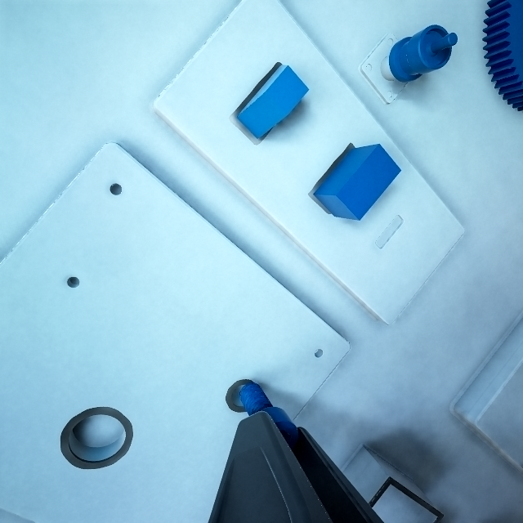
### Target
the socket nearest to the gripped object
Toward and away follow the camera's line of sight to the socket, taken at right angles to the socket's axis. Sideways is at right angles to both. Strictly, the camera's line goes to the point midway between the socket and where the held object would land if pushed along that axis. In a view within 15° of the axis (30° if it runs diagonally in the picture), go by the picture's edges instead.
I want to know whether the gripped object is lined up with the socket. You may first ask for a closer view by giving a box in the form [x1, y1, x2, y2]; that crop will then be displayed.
[200, 340, 300, 440]
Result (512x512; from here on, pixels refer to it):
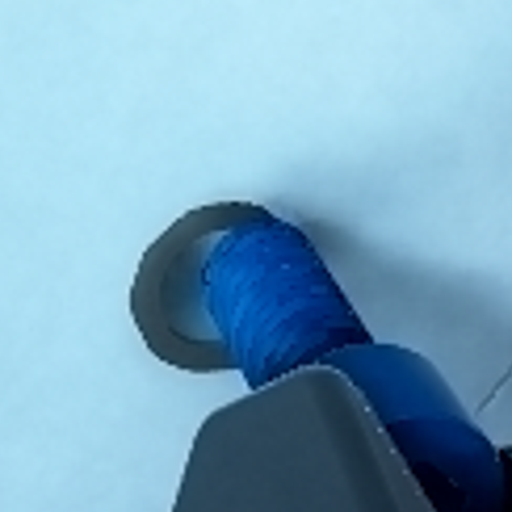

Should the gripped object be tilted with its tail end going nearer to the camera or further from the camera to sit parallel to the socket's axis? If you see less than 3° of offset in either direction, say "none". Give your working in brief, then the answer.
Leading end at (255, 269)
10 mm back along its center line: (302, 348)
If it were straight, that would be at (299, 350)
The difference has a component of 0.3 px nearer to the camera
At about 13.69 px/mm, that's 0.3 / 13.69 = 0.0 mm
Its tail end leans asin(0.0 / 10) = 0° that way
=> none

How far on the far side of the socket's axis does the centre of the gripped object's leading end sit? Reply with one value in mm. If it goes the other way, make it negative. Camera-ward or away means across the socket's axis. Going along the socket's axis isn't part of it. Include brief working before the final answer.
Leading end at (255, 269), socket at (220, 288)
Gap along the axis ≈ 4.8 mm
Pushed straight in, it lands at (236, 234)
Its miss has a component of 38.1 px nearer to the camera
Scale that way ≈ 12.52 px/mm
Offset = 38.1 / 12.52 = 3.0 mm
=> -3.0
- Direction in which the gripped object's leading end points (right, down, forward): [-0.32, -0.17, 0.93]
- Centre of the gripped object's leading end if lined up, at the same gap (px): (238, 325)
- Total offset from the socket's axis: 4.1 mm
